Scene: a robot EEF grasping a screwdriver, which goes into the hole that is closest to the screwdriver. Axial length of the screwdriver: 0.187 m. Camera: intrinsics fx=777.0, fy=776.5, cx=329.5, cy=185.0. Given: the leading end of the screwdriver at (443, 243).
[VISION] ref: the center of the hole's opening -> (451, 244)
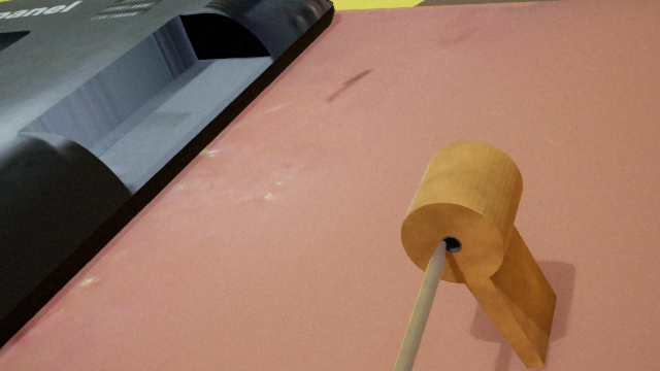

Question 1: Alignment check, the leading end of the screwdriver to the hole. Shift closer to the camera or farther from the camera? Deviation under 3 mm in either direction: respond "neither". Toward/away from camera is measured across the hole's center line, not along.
neither
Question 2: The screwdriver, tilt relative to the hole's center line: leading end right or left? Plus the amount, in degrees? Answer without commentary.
2 deg left
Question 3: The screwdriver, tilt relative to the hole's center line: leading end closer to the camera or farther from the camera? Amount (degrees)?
3 deg closer
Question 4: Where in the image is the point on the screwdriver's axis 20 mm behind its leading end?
(426, 295)
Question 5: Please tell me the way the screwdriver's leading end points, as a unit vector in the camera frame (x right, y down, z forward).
[0.32, -0.62, 0.71]
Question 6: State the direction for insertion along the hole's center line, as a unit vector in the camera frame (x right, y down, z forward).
[0.34, -0.58, 0.74]
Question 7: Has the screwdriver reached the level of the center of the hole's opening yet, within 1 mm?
yes
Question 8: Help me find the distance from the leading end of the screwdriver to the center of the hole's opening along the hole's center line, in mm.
0.2
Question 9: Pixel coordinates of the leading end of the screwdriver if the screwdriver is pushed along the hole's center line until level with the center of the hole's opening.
(443, 242)
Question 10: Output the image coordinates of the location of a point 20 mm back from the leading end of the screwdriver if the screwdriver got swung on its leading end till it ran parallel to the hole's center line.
(425, 292)
